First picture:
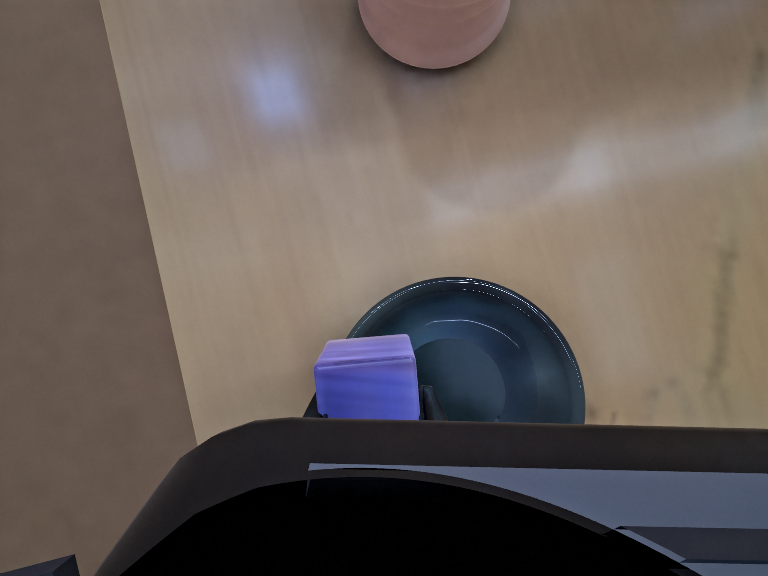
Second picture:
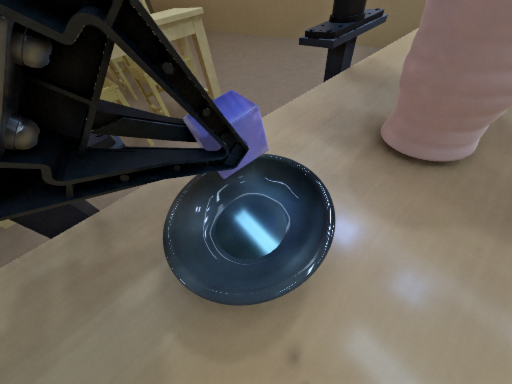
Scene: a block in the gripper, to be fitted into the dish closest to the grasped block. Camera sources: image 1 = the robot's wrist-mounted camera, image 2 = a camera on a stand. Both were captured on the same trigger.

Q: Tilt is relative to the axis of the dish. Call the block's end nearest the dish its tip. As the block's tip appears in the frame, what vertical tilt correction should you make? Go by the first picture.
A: Tip tilted down
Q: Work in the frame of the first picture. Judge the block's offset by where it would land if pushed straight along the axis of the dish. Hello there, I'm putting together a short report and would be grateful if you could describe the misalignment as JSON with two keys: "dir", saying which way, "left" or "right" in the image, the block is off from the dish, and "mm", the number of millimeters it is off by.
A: {"dir": "left", "mm": 30}
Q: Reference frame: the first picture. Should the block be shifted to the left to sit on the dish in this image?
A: No
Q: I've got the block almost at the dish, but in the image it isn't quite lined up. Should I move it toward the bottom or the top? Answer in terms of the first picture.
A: bottom
